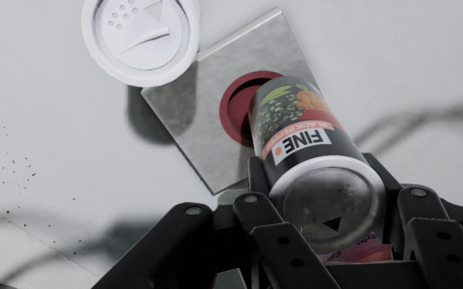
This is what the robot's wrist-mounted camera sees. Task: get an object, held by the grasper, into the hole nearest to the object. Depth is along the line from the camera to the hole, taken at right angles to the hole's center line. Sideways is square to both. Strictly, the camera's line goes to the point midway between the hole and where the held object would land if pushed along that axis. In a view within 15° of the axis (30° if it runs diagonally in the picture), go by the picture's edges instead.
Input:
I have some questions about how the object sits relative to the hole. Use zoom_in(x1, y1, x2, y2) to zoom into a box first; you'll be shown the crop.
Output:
zoom_in(130, 0, 410, 280)
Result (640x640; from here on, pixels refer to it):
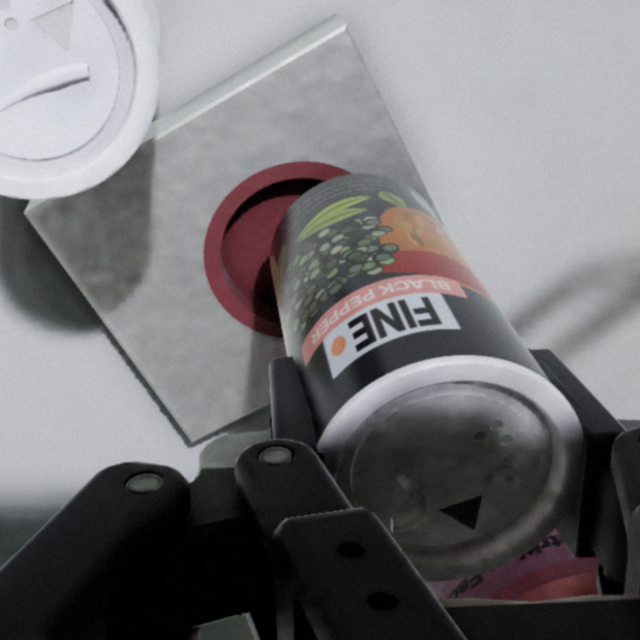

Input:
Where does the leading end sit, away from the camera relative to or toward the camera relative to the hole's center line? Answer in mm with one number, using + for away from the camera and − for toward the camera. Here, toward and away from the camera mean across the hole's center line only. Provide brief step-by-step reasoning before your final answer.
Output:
Leading end at [355, 255], hole at [299, 254]
Gap along the axis ≈ 20.4 mm
Pushed straight in, it lands at [342, 224]
Its miss has a component of 13.3 px toward the camera
Scale that way ≈ 3.5 px/mm
Offset = 13.3 / 3.5 = 3.8 mm
Final answer: -3.8

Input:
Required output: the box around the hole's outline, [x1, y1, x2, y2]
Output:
[220, 178, 377, 324]

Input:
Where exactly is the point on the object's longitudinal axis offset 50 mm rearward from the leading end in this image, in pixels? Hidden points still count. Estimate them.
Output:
[398, 359]

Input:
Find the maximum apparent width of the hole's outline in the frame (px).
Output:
159 px

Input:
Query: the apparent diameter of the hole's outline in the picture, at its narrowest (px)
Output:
144 px

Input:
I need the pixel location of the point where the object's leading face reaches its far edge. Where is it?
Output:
[379, 326]

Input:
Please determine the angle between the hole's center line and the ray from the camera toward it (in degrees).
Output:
24°

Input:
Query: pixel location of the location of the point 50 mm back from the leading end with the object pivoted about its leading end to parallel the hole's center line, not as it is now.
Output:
[399, 359]
